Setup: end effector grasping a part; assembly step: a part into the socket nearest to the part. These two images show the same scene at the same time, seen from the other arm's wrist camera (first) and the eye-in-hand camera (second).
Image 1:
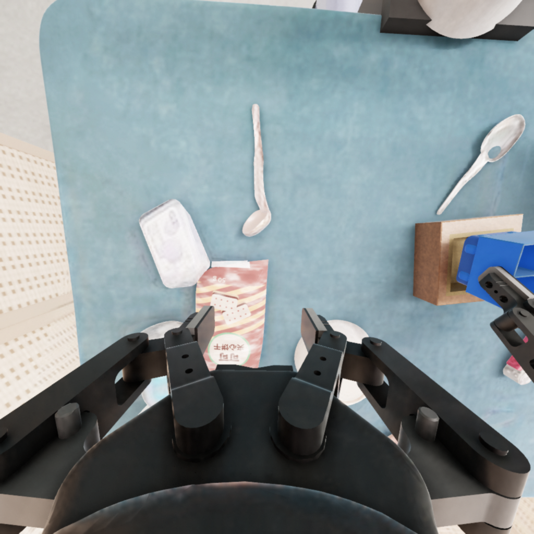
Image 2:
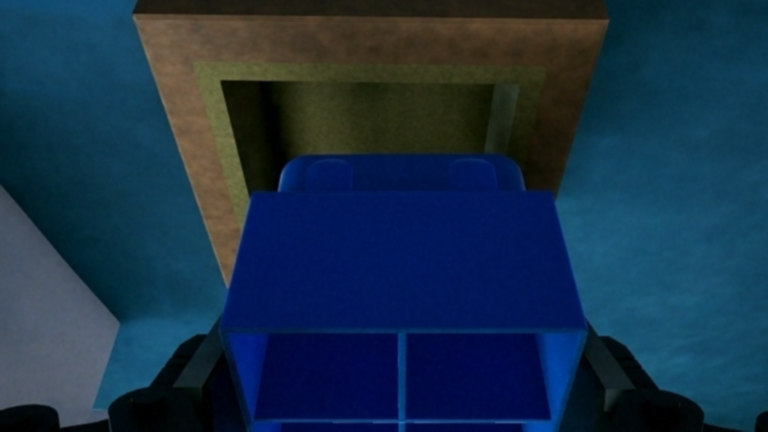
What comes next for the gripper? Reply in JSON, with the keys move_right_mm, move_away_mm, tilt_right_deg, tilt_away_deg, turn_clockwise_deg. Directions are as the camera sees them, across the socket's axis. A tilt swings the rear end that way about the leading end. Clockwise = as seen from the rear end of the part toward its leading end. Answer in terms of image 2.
{"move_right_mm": -8.1, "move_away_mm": -8.7, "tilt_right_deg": -1, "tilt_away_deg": 9, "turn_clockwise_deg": 1}
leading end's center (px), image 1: (484, 257)
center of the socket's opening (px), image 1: (479, 263)
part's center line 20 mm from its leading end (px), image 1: (504, 263)
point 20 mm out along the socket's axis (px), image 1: (497, 265)
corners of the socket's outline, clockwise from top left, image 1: (453, 238), (509, 232), (503, 286), (450, 292)
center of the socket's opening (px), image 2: (372, 181)
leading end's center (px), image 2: (401, 241)
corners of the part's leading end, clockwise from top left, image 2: (277, 153), (525, 152), (500, 313), (301, 313)
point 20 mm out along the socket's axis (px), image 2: (368, 242)
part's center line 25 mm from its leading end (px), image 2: (401, 316)
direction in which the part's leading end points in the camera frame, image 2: [0.01, -0.67, 0.74]
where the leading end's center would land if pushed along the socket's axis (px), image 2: (401, 203)
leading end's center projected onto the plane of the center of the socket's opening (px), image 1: (473, 256)
